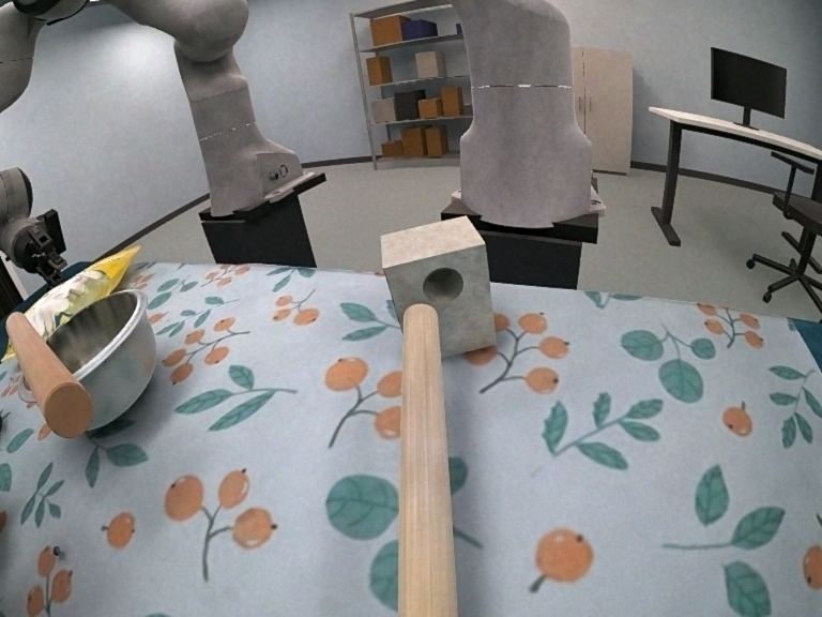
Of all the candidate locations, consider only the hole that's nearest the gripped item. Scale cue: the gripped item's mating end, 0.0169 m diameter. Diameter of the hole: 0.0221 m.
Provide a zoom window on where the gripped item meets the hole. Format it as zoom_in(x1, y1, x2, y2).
zoom_in(340, 240, 550, 450)
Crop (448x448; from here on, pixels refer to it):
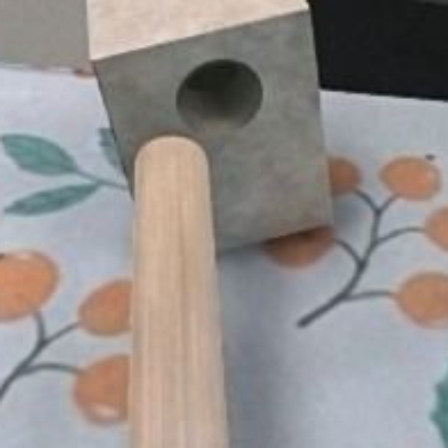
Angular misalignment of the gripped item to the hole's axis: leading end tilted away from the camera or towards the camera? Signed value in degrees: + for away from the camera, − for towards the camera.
-2.9
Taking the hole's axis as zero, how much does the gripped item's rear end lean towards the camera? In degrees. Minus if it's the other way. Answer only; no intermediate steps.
-2.9
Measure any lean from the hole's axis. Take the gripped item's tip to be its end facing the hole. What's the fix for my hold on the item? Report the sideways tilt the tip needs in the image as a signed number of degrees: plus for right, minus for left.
-6.7°
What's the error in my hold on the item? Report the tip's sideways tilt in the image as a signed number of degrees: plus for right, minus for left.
6.7°
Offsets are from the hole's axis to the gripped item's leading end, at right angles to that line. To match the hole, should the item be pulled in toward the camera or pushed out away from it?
Pulled in
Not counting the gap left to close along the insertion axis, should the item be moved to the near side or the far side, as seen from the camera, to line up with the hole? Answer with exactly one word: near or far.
near
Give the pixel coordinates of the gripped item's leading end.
x=171, y=162
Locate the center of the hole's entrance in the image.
x=219, y=98
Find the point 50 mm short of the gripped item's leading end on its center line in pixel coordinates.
x=176, y=332
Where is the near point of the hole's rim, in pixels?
x=210, y=60
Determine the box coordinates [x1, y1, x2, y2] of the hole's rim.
[176, 59, 262, 135]
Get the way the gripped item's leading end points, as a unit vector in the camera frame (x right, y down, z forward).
[0.00, -0.62, 0.79]
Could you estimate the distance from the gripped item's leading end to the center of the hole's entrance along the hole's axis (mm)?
16.4 mm
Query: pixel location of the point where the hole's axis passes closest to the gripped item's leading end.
x=232, y=133
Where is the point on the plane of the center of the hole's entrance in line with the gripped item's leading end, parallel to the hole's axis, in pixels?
x=163, y=125
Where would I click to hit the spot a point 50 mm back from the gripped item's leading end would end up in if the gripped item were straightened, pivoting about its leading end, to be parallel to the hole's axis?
x=203, y=317
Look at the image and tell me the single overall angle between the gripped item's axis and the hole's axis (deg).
7.3°
